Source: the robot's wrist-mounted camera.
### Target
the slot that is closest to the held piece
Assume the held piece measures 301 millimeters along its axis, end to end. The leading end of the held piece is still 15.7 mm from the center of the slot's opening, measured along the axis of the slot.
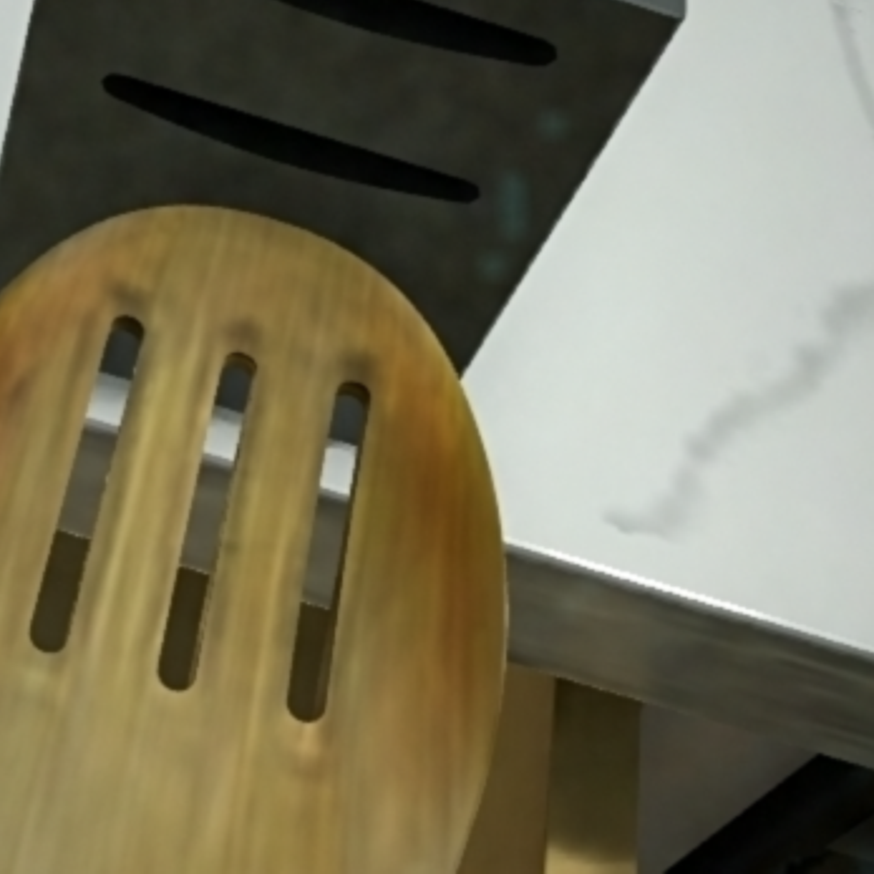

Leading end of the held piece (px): (272, 221)
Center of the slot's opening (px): (289, 145)
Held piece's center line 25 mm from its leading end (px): (235, 399)
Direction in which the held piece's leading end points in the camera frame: [0.17, -0.78, 0.60]
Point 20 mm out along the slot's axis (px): (263, 270)
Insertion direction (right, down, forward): [0.17, -0.77, 0.61]
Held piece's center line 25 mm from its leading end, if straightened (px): (236, 397)
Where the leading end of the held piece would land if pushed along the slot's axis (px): (293, 124)
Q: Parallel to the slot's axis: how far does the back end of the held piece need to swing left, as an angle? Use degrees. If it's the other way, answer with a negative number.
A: 0.0
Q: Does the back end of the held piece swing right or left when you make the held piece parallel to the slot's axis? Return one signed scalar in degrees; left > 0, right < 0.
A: 0.0
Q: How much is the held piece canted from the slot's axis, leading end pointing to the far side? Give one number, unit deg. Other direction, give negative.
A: -0.6
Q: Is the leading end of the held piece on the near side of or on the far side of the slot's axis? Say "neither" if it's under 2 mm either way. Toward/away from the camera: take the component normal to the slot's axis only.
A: Near side
